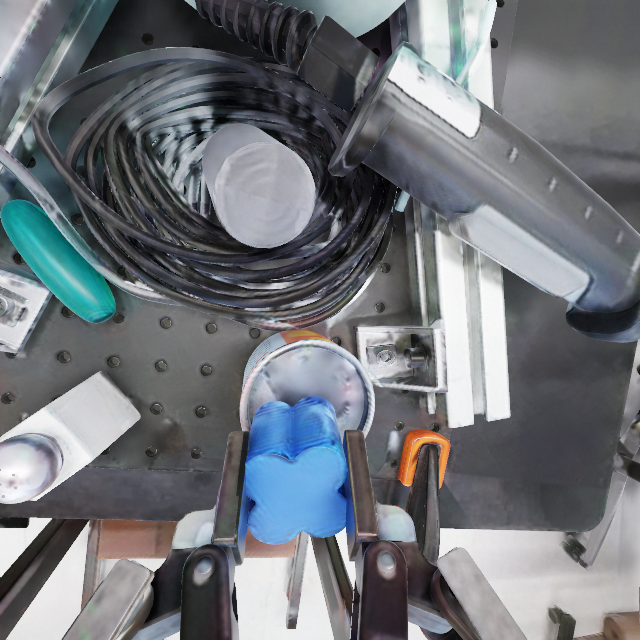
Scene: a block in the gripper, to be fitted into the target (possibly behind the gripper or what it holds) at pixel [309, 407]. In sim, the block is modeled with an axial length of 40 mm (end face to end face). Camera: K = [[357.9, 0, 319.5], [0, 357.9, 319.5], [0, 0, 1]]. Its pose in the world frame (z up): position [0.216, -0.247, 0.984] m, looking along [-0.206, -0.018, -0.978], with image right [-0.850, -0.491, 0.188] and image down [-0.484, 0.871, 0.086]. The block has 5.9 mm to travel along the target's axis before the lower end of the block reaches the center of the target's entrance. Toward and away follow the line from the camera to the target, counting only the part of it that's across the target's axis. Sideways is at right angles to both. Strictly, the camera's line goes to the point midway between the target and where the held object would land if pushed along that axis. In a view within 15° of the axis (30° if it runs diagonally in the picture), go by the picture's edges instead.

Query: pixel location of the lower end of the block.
[296, 435]
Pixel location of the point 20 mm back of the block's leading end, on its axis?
[296, 462]
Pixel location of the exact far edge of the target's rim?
[330, 461]
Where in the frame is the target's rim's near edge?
[287, 351]
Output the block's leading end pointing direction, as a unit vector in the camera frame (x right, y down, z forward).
[-0.07, -0.22, 0.97]
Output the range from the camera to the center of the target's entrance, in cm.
17.4 cm
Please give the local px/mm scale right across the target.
2.1
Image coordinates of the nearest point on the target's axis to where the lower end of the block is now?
[311, 412]
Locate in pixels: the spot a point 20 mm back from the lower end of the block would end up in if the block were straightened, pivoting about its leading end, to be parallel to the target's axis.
[303, 455]
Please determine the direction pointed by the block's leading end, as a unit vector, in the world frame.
[-0.04, -0.18, -0.98]
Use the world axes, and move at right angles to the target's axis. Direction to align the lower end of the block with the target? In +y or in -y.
-y
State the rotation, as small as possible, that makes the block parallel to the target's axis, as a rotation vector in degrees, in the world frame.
[10, -2, 0]
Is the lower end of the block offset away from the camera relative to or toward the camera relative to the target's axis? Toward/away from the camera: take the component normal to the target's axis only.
Away
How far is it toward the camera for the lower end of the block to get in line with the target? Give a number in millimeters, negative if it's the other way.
7
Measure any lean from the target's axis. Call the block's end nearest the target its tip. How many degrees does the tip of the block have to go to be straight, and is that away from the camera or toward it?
5°, away from the camera
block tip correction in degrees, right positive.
-9
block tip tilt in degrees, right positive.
9
